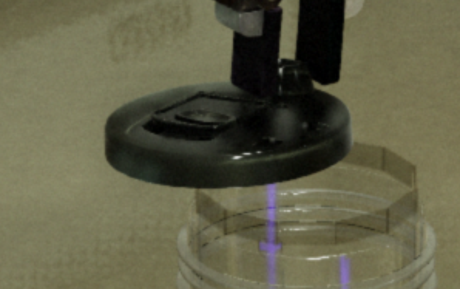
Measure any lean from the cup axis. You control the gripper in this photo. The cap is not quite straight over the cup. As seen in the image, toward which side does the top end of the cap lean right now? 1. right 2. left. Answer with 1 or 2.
2
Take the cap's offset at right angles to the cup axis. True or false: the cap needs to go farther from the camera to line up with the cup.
False
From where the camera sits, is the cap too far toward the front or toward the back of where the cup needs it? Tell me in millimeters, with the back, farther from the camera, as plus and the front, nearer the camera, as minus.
+7 mm
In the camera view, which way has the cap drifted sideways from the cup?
To the left
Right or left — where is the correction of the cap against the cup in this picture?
Right
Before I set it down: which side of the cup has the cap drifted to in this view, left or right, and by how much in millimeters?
Left, 30 millimeters
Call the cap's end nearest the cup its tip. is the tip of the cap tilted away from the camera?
no
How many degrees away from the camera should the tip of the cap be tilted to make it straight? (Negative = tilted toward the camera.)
4°
